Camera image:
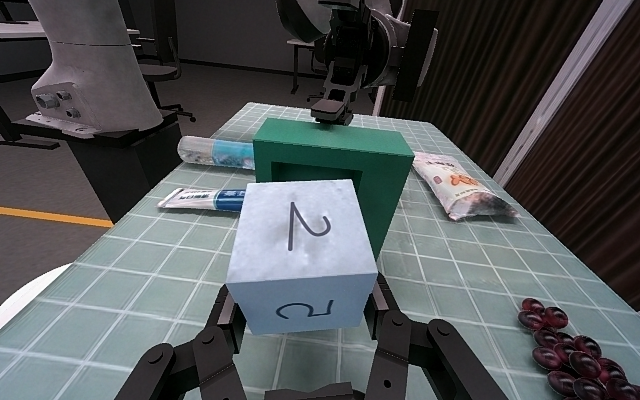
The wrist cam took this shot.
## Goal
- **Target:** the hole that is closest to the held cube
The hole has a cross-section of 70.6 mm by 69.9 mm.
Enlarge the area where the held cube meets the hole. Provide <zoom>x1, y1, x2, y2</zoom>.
<zoom>190, 70, 490, 370</zoom>
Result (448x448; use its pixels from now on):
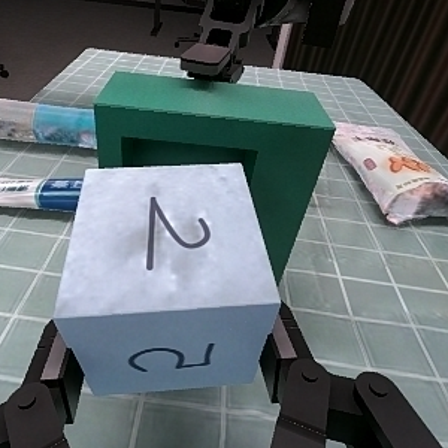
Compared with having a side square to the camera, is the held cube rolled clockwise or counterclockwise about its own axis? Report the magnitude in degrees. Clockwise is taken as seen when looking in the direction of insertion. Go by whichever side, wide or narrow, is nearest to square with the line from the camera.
Counterclockwise, 1 degree
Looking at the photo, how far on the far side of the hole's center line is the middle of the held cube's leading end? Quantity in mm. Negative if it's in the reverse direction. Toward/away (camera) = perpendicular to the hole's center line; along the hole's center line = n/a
-3.0
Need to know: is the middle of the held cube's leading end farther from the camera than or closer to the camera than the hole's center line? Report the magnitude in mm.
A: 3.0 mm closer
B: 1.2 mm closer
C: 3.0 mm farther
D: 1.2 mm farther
A
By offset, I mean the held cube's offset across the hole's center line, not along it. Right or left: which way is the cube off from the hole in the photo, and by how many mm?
Left, 7.7 mm
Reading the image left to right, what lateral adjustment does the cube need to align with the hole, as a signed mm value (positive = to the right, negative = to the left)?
+7.7 mm
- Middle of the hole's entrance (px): (184, 197)
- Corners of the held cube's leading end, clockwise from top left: (85, 168), (241, 162), (229, 255), (109, 262)
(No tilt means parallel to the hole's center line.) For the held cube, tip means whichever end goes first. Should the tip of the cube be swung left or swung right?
It should be swung right.
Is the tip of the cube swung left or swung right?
It's swung left.
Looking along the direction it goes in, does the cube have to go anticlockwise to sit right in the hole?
No
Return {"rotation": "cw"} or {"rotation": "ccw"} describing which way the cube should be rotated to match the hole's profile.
{"rotation": "cw"}
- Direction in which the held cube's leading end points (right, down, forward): [-0.08, -0.68, 0.73]
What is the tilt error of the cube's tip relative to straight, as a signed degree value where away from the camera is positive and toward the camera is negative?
-6°
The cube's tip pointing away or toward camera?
toward
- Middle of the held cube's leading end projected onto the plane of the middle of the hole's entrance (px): (171, 191)
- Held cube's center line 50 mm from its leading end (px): (170, 307)
